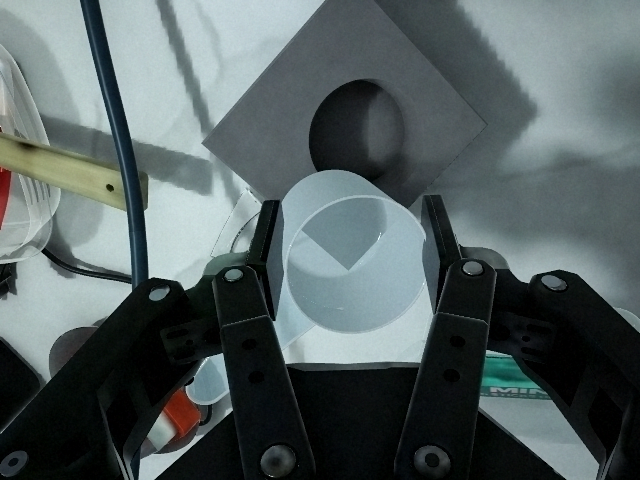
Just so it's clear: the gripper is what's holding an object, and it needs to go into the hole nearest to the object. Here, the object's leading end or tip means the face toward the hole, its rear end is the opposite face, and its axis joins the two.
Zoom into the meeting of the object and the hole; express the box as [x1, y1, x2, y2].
[150, 0, 540, 390]
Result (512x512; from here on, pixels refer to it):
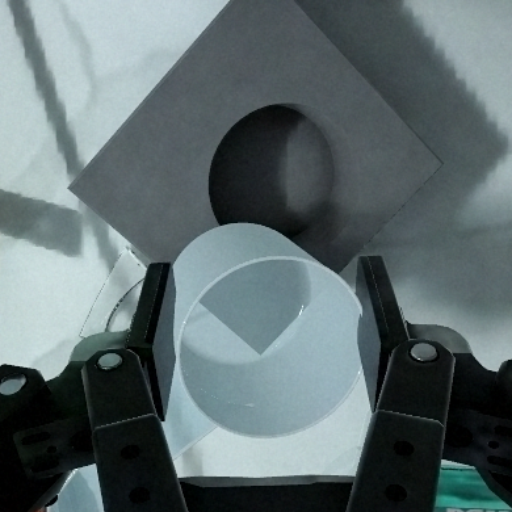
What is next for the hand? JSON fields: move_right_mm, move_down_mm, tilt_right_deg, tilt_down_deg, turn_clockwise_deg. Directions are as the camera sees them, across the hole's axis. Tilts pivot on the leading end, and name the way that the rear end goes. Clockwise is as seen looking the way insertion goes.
{"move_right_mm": 15.7, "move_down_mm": -32.3, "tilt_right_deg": -2, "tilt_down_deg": -2, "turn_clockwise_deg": 0}
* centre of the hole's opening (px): (285, 184)
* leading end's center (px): (237, 293)
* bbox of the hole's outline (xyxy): [208, 103, 360, 260]
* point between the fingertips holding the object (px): (264, 284)
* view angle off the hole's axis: 13.7°
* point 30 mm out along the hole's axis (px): (309, 195)
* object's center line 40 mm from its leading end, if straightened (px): (261, 334)
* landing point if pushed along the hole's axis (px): (234, 287)
